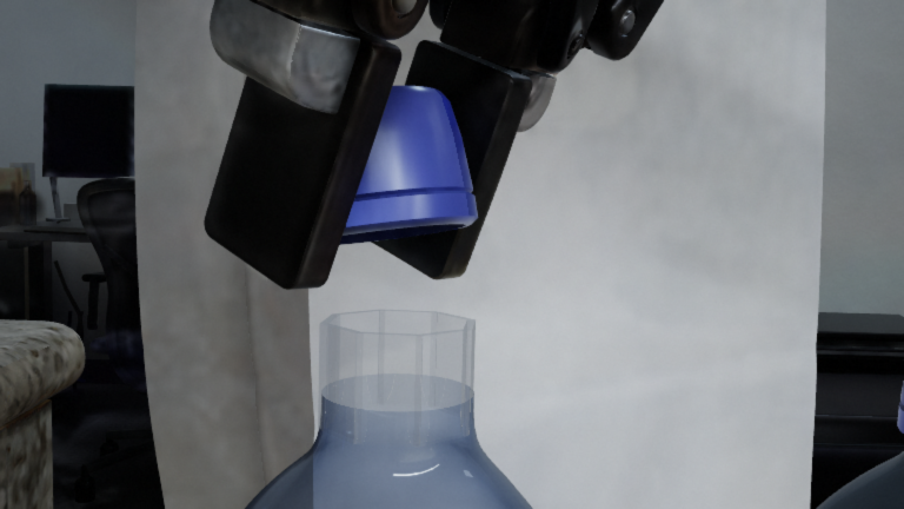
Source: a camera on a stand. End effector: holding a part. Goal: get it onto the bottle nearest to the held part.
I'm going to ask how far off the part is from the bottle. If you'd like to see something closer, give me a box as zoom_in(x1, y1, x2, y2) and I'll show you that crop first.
zoom_in(190, 70, 590, 470)
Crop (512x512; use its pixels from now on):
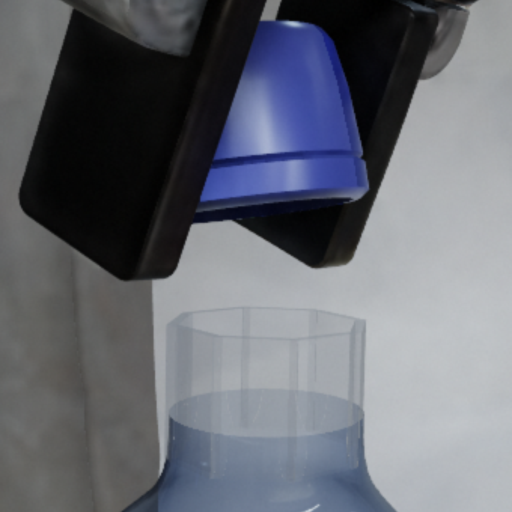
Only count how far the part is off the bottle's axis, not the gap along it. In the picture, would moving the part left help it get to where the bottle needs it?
No
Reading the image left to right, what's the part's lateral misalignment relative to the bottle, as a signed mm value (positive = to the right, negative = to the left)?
-3.3 mm
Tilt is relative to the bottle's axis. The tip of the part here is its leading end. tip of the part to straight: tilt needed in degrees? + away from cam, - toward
+8°
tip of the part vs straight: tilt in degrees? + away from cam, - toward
-8°
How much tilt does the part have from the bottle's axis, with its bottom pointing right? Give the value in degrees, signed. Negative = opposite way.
+8
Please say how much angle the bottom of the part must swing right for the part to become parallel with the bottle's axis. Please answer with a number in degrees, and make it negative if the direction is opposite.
-8
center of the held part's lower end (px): (245, 212)
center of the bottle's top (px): (269, 322)
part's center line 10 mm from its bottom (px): (236, 133)
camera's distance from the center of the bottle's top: 16.2 cm
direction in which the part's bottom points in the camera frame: [0.12, 0.99, -0.03]
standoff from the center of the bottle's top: 14.0 mm
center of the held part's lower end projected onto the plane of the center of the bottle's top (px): (243, 322)
